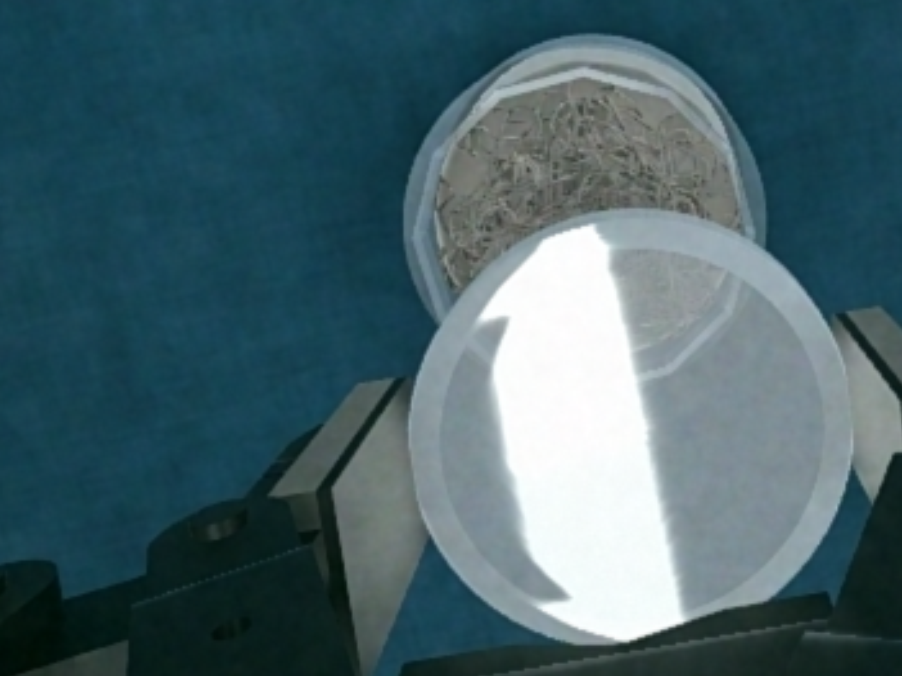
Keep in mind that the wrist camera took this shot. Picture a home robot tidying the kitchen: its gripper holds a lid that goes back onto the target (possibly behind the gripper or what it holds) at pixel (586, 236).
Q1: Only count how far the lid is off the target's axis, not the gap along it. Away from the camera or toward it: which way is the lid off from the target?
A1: away

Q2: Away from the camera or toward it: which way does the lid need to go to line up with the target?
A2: toward

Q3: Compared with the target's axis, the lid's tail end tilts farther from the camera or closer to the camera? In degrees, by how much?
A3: 5° closer

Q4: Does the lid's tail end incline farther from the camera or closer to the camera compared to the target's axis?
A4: closer
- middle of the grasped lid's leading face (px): (634, 418)
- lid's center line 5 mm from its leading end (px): (635, 432)
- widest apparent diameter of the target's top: 340 px
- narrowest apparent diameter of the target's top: 322 px
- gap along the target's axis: 20 mm
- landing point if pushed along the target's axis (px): (635, 357)
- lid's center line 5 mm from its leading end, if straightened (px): (634, 435)
